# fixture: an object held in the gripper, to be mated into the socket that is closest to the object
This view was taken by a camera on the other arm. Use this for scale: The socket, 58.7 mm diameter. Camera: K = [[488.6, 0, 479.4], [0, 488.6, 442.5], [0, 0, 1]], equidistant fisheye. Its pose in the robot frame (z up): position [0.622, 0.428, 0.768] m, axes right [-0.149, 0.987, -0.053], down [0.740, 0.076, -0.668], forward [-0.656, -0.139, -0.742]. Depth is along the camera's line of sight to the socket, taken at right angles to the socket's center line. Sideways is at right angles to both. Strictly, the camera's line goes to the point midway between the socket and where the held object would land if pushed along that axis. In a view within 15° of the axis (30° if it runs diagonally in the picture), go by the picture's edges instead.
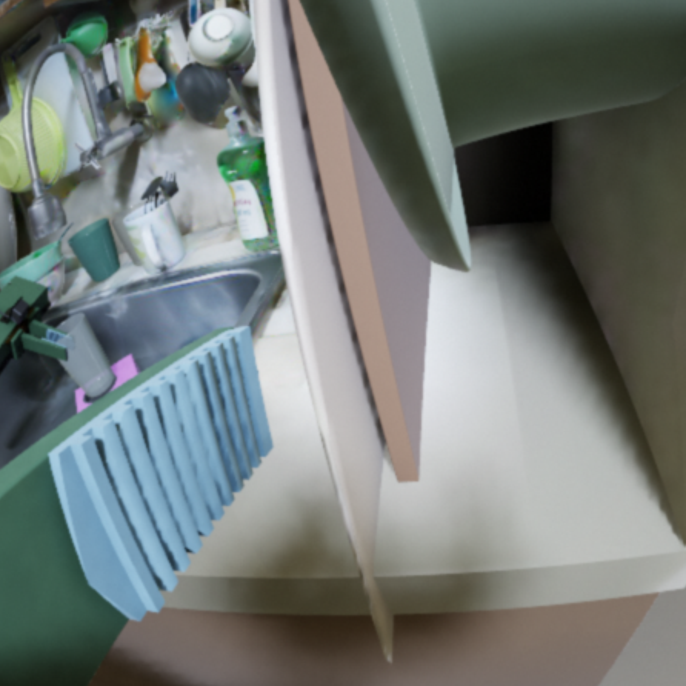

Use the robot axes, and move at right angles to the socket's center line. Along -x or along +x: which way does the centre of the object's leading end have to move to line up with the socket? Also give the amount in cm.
Can't tell exactly from this view: somewhere between 0.5 cm -x and 0.6 cm +x. A closer look or another angle would help.
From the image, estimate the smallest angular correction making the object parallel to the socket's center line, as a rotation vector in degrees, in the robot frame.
[-2, -1, 0]
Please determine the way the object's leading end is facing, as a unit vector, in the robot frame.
[-0.02, 0.03, -1.00]
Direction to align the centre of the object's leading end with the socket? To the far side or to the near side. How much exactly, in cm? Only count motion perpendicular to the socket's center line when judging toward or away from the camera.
Unclear from this view: somewhere between 1.6 cm to the near side and 0.8 cm to the far side. I'd look again from closer, or from another side.
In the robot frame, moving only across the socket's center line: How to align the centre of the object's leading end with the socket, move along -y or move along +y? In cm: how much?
Can't tell exactly from this view: probably between 1.3 cm -y and 0.5 cm +y. I'd look again from closer, or from another side.
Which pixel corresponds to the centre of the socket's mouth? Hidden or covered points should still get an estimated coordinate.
[99, 388]
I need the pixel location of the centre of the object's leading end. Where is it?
[101, 385]
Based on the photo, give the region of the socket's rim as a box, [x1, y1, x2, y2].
[84, 375, 114, 401]
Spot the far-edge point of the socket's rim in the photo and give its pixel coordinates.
[95, 381]
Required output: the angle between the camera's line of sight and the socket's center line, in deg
65°
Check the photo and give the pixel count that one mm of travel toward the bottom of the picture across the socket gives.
0.6
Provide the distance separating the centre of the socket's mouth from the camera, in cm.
81.9 cm
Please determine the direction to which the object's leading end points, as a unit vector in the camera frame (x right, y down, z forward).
[0.08, 0.66, 0.75]
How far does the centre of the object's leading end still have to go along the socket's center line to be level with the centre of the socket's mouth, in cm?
Hard to tell from this far: about 0 to 4.3 cm. A closer look would help.
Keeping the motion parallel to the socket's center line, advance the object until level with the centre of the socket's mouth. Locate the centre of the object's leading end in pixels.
[102, 387]
